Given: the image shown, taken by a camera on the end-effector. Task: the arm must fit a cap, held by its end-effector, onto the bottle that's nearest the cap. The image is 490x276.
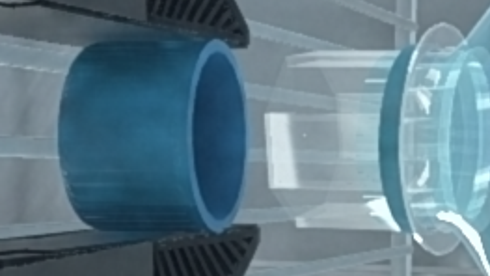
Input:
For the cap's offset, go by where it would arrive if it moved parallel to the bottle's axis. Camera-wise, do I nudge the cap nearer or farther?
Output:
nearer
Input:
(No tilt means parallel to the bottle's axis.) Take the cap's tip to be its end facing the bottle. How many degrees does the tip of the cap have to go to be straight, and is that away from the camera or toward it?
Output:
13°, toward the camera
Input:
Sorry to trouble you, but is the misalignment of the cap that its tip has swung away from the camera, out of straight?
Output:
Yes
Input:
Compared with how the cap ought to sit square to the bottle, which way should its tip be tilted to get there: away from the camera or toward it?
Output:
Toward it
